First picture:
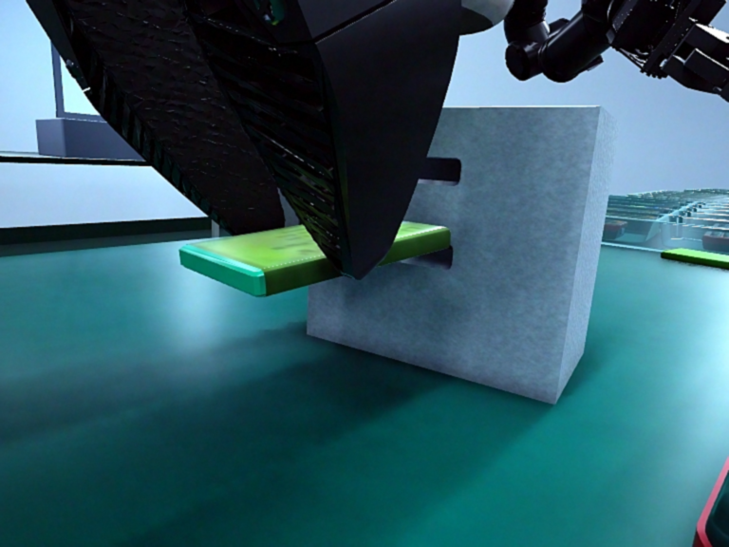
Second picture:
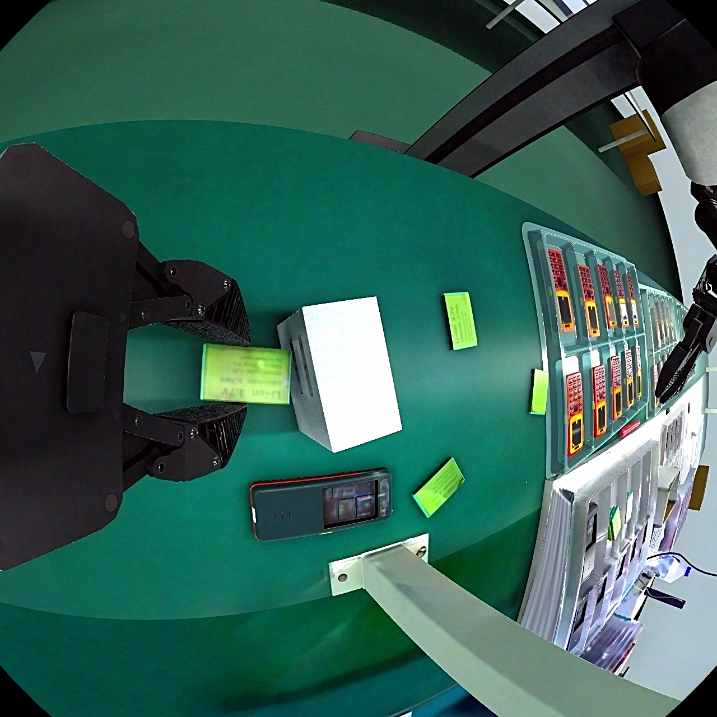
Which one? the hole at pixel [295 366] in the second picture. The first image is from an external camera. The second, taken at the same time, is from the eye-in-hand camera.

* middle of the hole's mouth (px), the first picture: [394, 248]
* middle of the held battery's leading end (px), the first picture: [402, 229]
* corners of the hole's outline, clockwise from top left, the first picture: [343, 229], [453, 244], [451, 271], [342, 252]
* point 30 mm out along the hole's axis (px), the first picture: [336, 263]
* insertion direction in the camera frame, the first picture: [0.53, -0.16, 0.83]
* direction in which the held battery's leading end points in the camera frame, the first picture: [0.74, -0.20, 0.64]
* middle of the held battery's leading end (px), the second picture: [290, 377]
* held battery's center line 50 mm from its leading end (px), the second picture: [211, 372]
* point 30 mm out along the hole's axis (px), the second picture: [251, 376]
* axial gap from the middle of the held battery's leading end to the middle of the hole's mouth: 7 mm
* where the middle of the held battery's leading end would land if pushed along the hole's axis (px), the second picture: [300, 375]
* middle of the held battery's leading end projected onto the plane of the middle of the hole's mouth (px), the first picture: [413, 227]
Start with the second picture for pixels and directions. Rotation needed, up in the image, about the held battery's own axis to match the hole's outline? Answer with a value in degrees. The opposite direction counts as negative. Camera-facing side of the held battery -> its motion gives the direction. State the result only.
-2
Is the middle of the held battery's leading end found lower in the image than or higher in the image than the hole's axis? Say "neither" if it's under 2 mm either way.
lower
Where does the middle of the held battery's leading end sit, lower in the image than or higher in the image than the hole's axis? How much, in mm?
lower, 6 mm
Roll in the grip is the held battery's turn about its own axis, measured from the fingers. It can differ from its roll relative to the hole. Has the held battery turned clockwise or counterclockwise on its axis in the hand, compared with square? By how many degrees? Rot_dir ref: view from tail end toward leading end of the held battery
counterclockwise, 1°
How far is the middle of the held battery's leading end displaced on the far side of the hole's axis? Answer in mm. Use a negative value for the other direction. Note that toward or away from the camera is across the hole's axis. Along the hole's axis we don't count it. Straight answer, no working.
-7
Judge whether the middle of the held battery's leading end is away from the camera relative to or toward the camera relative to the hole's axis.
toward
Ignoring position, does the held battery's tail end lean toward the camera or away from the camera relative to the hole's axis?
away
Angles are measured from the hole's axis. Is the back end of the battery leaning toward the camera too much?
No
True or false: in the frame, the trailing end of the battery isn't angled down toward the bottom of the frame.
True
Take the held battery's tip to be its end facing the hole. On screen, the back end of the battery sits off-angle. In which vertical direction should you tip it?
Down
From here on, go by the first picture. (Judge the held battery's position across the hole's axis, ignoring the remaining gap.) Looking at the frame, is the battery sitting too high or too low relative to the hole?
Too high
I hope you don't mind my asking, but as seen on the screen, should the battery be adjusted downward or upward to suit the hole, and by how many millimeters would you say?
Downward, 5 mm
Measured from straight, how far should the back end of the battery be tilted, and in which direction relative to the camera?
17°, toward the camera
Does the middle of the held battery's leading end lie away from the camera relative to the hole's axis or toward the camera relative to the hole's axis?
toward
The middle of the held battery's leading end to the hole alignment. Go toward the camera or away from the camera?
away
